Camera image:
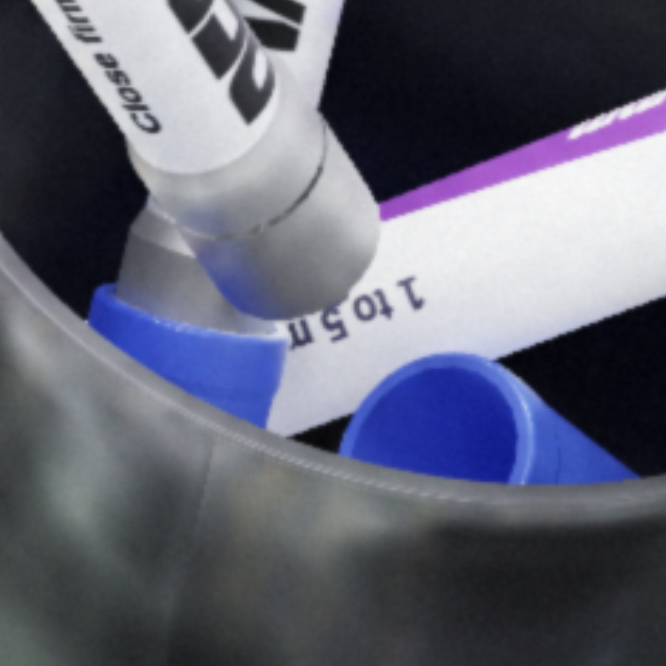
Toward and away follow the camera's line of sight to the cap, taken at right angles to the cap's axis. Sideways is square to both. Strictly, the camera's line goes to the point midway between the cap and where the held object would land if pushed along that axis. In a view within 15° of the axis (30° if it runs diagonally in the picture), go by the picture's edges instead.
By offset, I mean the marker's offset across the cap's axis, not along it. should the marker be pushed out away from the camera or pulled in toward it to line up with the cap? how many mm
pushed out away from the camera, 1.0 mm

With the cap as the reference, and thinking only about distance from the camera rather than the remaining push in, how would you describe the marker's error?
Closer to the camera than the target

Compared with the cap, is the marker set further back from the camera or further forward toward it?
Further forward

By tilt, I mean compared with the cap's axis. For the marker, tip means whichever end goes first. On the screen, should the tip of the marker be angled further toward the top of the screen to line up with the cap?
Yes

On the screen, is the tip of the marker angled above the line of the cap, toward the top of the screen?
No

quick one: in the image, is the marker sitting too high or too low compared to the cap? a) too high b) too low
a
